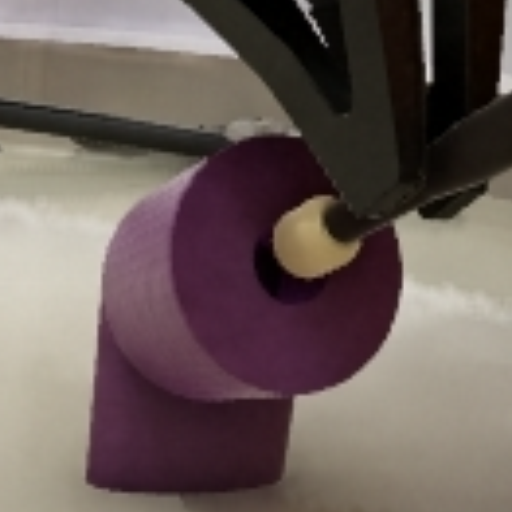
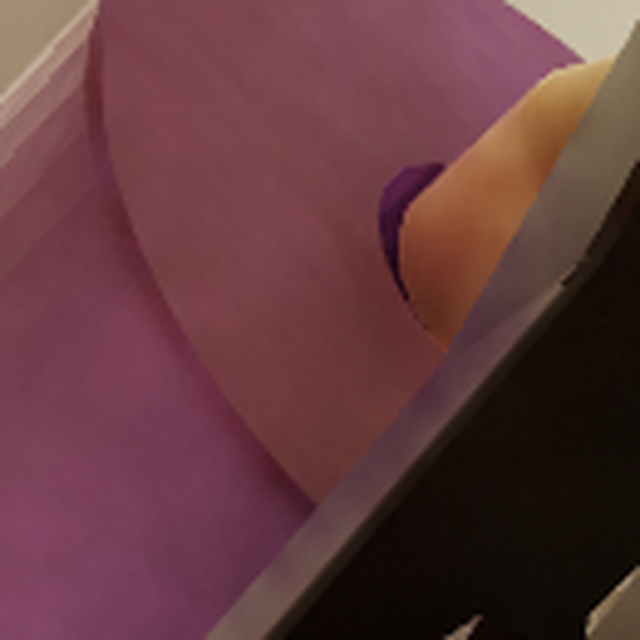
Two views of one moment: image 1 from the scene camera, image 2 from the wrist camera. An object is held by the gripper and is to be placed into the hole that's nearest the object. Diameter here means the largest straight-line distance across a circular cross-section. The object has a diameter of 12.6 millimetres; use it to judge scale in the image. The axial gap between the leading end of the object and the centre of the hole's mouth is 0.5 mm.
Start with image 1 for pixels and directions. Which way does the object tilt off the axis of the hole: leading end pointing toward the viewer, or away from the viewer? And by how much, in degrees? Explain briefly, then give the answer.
Leading end at (299,246)
50 mm back along its center line: (457,160)
If it were straight, that would be at (452,195)
The difference has a component of 17.1 px away from the viewer
At about 5.35 px/mm, that's 17.1 / 5.35 = 3.2 mm
Its back end leans asin(3.2 / 50) = 4° that way, so its leading end points toward the viewer
So: 4° toward
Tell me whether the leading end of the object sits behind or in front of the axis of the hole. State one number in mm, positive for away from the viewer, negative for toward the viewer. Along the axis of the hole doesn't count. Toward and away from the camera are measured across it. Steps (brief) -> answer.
Image 1: leading end at (299,246), hole at (292,262)
Image 2: leading end at (490,311), hole at (507,293)
Let g be the gap along the axis, d the offset away from image 1's camera, and s the offset downward in image 1
s ≈ -2.2 mm
In image 1 it looks 2.2 mm out along the axis: 0.47 g + 0.88 d + 0.01 s = 2.2
In image 2 it looks -1.2 mm out along the axis: 0.86 g - 0.36 d + 0.35 s = -1.2
Solving: g = 0.5 mm, d = 2.3 mm
So: 2.3
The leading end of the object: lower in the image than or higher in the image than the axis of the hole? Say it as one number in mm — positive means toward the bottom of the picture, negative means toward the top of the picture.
-2.2
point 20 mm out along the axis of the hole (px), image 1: (344,245)
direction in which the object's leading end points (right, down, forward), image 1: [-0.24, 0.13, 0.96]
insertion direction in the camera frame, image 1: [-0.21, 0.02, 0.98]
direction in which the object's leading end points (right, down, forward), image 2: [-0.63, 0.61, 0.49]
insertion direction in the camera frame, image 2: [-0.65, 0.65, 0.39]
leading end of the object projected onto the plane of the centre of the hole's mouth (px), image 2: (483,317)
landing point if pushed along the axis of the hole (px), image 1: (298,247)
